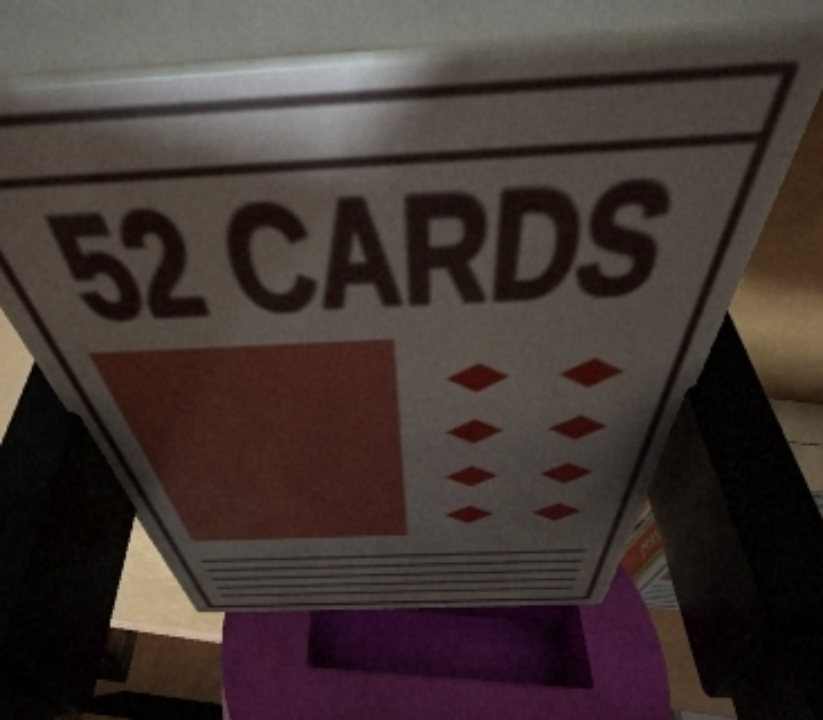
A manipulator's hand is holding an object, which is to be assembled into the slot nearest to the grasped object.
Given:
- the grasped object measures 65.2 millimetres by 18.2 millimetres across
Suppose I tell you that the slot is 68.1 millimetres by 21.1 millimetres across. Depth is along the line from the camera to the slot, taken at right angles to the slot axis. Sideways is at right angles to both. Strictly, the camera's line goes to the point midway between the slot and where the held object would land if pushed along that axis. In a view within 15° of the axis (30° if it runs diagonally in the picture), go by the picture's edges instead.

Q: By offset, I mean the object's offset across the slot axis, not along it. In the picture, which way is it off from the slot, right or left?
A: left

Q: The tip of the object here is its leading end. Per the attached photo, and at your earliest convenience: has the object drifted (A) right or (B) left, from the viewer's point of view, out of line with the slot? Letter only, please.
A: B

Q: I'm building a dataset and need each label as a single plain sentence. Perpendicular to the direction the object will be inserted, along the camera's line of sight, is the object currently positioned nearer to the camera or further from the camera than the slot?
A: It is positioned nearer to the camera.

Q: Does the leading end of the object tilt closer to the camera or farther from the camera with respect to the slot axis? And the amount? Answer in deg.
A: Farther, 7°

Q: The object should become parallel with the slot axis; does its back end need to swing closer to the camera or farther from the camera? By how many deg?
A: Farther, 7°

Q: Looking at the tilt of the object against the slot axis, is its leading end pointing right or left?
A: Right

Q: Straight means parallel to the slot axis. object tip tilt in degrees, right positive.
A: 11
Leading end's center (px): [395, 557]
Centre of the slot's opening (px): [450, 632]
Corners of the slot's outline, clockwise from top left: [313, 578], [578, 602], [594, 689], [306, 667]
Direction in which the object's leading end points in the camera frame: [0.08, 0.66, 0.75]
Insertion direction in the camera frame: [-0.15, 0.67, 0.73]
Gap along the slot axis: 57 mm
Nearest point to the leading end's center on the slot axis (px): [524, 513]
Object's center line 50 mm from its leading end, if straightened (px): [472, 358]
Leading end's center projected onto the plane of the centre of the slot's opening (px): [350, 672]
